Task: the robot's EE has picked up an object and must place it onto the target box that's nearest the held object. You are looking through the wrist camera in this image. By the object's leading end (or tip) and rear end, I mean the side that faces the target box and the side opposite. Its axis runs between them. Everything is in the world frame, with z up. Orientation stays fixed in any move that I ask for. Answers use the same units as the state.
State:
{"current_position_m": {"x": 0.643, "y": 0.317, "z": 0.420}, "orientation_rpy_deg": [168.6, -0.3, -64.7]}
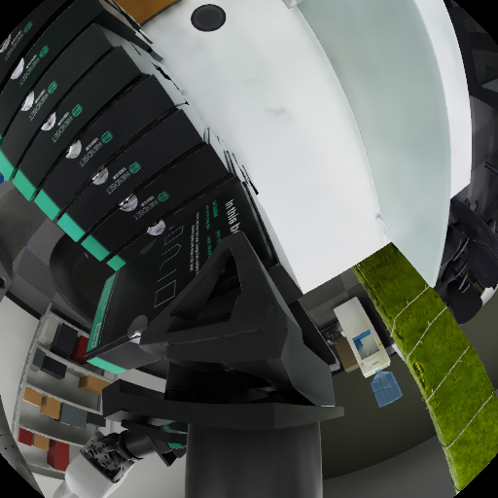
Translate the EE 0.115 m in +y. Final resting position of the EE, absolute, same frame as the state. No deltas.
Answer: {"x": 0.643, "y": 0.432, "z": 0.420}

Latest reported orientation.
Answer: [168.6, -0.3, -64.7]
